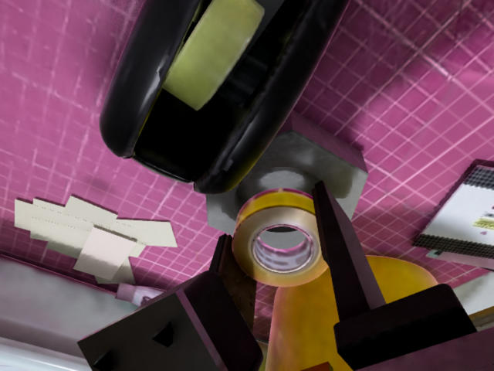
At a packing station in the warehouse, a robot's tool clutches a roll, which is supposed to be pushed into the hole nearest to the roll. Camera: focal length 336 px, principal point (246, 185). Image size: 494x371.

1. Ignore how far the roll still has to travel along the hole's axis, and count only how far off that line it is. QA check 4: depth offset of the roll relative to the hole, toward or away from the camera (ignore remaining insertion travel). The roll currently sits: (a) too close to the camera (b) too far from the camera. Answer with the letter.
b
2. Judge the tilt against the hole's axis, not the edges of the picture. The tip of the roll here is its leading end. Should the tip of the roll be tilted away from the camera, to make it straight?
No
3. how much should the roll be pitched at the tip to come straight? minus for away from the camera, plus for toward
+15°
